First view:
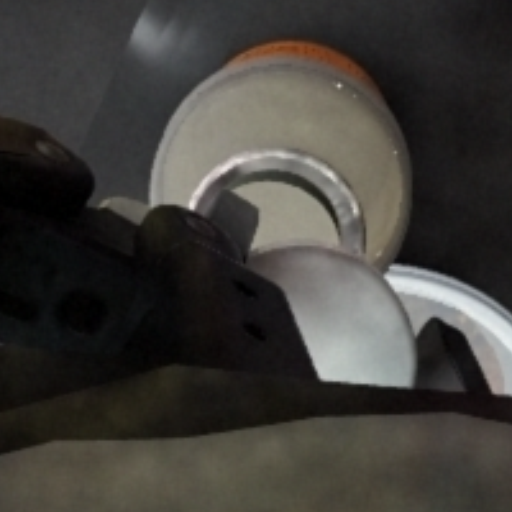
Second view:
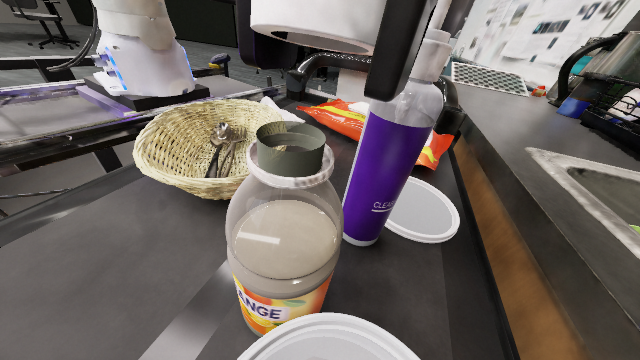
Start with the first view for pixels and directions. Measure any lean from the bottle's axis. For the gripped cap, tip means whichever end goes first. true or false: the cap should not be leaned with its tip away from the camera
true

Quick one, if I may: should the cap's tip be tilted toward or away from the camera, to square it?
Toward

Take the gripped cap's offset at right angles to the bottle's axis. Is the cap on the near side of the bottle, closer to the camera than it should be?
No

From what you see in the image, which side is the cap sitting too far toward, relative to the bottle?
The right

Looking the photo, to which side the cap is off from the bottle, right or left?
Right
